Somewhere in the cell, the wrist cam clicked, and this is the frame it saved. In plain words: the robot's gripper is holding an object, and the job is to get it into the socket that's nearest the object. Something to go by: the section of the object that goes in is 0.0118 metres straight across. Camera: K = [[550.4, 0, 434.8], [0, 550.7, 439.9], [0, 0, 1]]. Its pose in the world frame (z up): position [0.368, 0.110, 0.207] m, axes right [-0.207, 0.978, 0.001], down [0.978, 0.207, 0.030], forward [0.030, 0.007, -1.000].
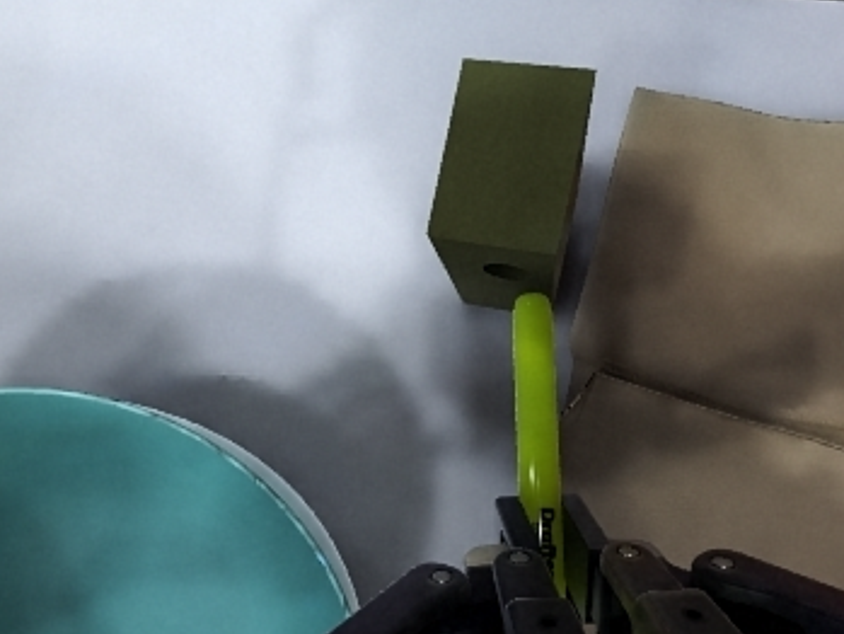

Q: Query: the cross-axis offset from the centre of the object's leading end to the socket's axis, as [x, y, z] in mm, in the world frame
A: [0.0, -8.8, 5.4]
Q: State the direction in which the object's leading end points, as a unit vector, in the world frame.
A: [-0.97, -0.25, -0.03]
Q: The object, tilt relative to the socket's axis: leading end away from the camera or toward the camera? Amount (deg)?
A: 0°
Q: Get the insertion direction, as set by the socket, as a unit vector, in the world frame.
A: [-1.00, 0.00, 0.00]
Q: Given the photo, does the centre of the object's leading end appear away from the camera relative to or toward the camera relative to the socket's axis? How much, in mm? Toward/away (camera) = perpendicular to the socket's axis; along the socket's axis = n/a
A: Unclear from this view: somewhere between 1.0 mm away and 11.0 mm away. A closer look or another angle would help.
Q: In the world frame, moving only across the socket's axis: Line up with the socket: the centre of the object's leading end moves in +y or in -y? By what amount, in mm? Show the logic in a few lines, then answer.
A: Move right ≈ -8.2 mm, along [0.00, 1.00, 0.10]
Move away from the camera ≈ -6.2 mm, along [0.00, 0.10, -1.00]
y: -8.2 × 1.0 + -6.2 × 0.1 = -8.8 mm
Answer: -y, 8.8 mm
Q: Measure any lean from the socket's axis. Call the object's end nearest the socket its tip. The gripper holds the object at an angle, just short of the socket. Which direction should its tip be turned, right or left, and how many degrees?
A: Right, 15 degrees
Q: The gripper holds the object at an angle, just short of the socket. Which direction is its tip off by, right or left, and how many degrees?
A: Left, 15 degrees
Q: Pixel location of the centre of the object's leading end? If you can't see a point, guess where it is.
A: (531, 295)
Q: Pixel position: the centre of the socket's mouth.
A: (507, 272)
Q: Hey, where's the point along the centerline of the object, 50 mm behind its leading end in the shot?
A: (539, 466)
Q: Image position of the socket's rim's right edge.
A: (531, 276)
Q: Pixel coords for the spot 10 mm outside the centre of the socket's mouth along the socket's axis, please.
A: (499, 307)
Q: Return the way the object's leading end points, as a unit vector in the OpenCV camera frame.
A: [-0.05, -1.00, 0.00]
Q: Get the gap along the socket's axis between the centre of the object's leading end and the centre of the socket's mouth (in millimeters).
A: 3.6 mm
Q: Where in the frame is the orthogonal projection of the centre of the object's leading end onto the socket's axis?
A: (504, 284)
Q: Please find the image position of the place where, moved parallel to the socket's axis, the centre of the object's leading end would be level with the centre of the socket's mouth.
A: (534, 283)
